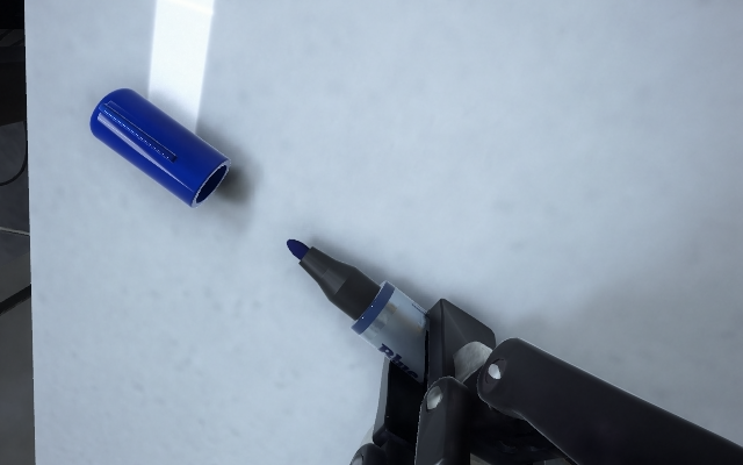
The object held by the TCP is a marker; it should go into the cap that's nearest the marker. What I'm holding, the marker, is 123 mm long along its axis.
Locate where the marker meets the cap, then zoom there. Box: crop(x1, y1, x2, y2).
crop(150, 90, 380, 320)
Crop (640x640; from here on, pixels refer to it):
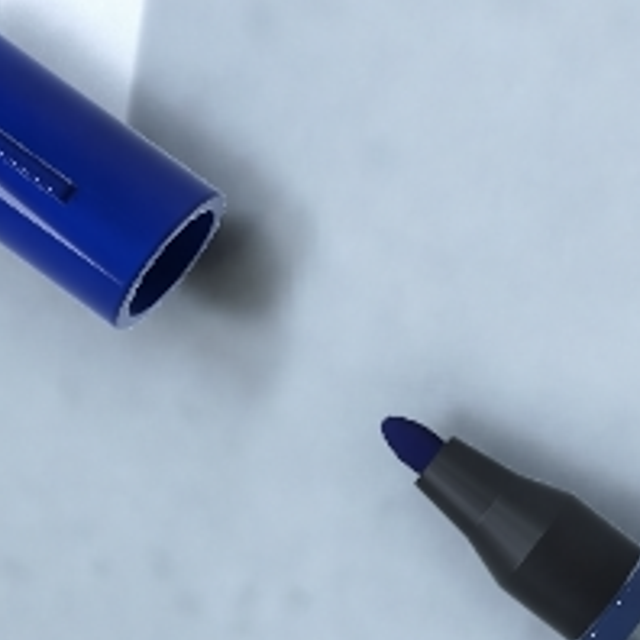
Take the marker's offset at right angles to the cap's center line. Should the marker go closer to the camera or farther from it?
Closer
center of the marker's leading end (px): (382, 419)
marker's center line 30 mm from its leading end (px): (600, 590)
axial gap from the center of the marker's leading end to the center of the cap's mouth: 0.027 m
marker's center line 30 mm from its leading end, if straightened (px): (604, 581)
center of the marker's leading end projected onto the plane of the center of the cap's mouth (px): (176, 269)
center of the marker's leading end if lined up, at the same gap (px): (383, 417)
